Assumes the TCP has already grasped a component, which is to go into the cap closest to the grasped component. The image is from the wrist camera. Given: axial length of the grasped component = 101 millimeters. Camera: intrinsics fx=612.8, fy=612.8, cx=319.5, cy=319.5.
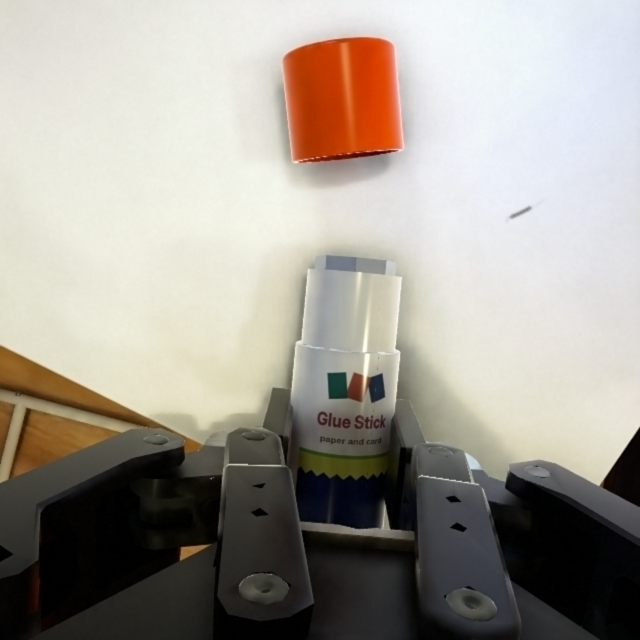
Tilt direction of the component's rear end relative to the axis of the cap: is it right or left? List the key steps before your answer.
Leading end at (355, 259)
50 mm back along its center line: (338, 448)
If it were straight, that would be at (373, 438)
The difference has a component of 34.5 px left
At about 3.7 px/mm, that's 34.5 / 3.7 = 9.3 mm
Its rear end leans asin(9.3 / 50) = 11° that way, so its leading end points right
Answer: Left
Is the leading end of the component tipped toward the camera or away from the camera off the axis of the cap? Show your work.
If it were straight, the component would be seen about 97° from end-on
It's seen about 87° from end-on
Its rear end leans 97 - 87 = 10° toward the camera, so its leading end points away from the camera
Answer: Away
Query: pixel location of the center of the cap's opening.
(347, 156)
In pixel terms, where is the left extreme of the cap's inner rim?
(296, 162)
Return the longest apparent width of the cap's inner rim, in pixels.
103 px
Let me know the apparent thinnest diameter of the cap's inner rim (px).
5 px
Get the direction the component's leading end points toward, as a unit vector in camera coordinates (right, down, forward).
[0.09, -0.99, -0.05]
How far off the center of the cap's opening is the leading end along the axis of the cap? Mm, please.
25.9 mm
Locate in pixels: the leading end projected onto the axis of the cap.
(357, 259)
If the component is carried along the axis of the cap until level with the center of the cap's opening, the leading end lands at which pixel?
(346, 156)
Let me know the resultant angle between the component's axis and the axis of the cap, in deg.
14°
